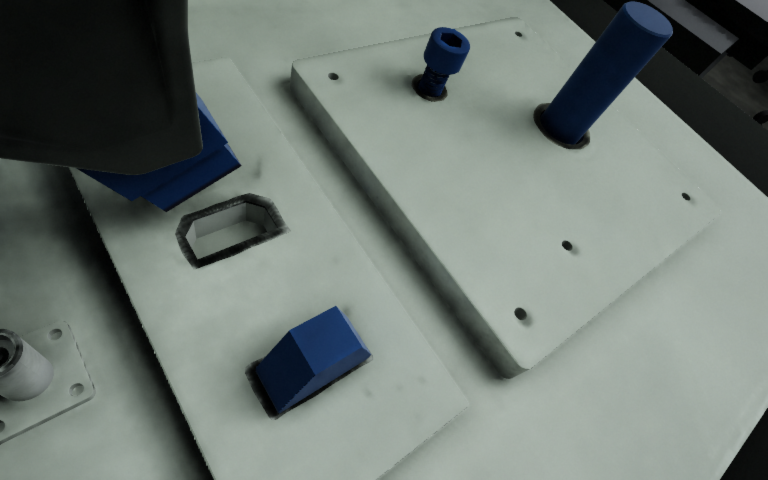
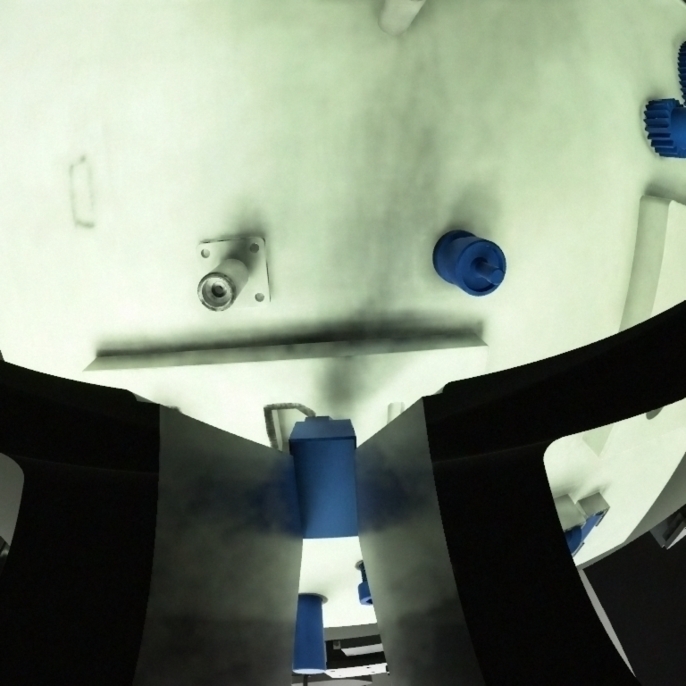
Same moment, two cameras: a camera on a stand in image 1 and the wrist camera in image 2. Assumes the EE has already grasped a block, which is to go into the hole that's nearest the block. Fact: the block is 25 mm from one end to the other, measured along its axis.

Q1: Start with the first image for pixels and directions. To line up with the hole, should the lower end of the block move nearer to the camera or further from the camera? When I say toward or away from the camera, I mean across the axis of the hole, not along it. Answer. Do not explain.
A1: nearer
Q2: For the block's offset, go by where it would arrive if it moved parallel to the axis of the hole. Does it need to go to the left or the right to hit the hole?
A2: right
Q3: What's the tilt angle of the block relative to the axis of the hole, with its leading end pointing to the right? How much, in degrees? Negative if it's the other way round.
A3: 23
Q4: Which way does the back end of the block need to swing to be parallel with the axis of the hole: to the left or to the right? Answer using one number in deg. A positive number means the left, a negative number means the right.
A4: -23
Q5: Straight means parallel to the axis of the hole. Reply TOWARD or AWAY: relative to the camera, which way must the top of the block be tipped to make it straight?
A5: AWAY
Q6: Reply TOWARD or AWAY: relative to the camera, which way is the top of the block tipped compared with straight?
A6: TOWARD
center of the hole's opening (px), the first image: (229, 225)
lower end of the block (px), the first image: (195, 172)
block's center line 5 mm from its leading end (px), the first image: (182, 162)
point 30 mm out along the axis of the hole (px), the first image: (226, 133)
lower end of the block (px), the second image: (326, 451)
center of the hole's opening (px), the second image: (293, 436)
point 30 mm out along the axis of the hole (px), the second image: (290, 523)
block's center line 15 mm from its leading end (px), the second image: (326, 472)
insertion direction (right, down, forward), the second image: [-0.08, -0.42, 0.91]
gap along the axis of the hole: 11 mm
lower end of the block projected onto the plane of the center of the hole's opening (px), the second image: (324, 425)
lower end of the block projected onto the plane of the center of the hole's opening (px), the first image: (199, 201)
